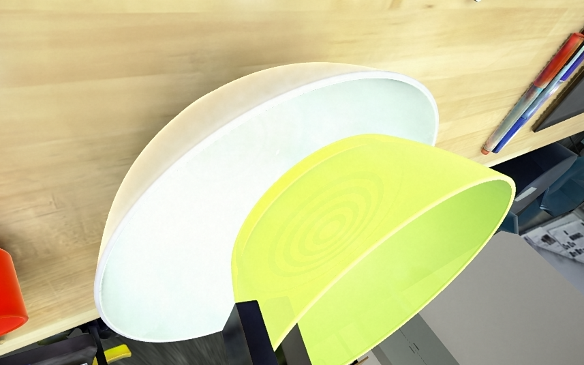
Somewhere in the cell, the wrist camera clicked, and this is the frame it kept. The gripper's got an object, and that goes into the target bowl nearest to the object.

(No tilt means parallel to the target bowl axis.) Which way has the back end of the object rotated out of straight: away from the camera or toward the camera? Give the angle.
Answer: Toward the camera, 5°
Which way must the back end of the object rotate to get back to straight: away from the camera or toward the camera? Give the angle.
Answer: Away from the camera, 5°
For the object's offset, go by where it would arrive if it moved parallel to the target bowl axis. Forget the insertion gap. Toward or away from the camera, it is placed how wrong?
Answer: Too much toward the camera
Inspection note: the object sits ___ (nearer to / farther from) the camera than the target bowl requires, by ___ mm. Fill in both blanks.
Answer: Nearer to, 12 mm
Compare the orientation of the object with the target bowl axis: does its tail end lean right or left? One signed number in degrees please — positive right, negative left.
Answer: 3
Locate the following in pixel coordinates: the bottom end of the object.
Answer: (319, 218)
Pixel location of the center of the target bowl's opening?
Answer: (290, 237)
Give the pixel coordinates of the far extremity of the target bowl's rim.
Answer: (324, 275)
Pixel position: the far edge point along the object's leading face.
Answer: (339, 251)
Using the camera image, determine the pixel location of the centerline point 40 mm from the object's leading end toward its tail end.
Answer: (378, 286)
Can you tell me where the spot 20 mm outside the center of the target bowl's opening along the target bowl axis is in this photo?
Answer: (312, 269)
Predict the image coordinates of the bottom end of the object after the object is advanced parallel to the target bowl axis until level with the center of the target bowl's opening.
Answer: (311, 208)
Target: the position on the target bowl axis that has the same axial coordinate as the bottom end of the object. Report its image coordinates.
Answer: (297, 247)
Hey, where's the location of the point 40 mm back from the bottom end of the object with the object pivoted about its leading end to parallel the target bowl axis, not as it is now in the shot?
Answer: (374, 291)
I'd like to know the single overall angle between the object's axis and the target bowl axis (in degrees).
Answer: 6°
